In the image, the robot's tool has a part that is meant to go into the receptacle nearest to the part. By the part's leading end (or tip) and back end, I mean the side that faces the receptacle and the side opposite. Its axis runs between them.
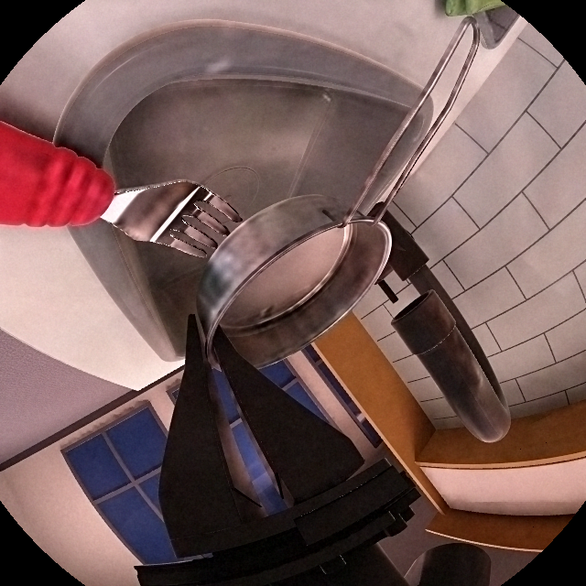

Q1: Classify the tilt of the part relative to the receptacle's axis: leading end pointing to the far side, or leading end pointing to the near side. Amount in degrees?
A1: far side, 14°
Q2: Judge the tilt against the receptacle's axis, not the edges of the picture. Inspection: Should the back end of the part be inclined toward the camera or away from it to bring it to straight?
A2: The back end should be inclined 14° away from the camera.
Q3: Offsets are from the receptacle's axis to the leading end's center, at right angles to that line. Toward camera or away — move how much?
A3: 28.0 mm away from the camera.
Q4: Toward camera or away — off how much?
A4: 28.0 mm toward the camera.
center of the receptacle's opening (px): (275, 262)
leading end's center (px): (280, 272)
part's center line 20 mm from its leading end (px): (303, 301)
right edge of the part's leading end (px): (350, 221)
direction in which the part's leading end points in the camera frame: [-0.54, -0.72, 0.44]
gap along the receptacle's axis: 16.0 mm
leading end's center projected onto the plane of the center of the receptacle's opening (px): (263, 249)
